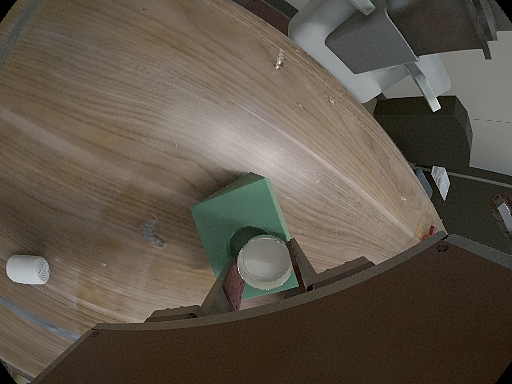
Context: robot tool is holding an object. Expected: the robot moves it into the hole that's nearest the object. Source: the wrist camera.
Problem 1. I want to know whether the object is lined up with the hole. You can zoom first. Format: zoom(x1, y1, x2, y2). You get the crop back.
zoom(190, 160, 350, 320)
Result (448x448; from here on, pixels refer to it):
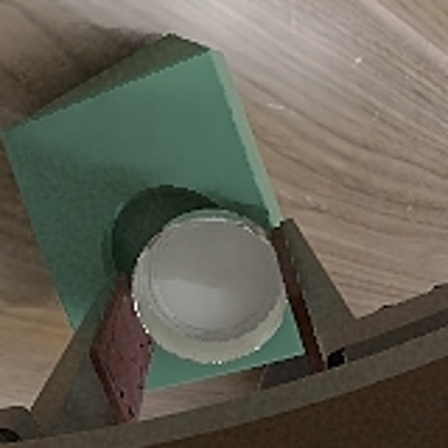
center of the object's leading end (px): (212, 277)
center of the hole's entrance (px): (170, 257)
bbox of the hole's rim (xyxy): [101, 185, 243, 324]
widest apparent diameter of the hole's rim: 146 px
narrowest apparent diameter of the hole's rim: 134 px
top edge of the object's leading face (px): (212, 208)
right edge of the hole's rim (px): (243, 261)
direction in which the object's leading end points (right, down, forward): [0.09, 0.02, 1.00]
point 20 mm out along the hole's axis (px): (150, 279)
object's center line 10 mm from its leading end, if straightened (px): (204, 289)
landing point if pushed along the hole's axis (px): (215, 271)
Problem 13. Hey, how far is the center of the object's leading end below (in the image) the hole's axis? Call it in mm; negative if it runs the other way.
3
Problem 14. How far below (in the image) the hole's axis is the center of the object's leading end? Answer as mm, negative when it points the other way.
3
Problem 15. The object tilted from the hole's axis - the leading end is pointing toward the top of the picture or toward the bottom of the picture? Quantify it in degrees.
down, 1°
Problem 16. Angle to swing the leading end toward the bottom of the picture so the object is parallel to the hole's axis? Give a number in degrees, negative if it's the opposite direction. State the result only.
-1
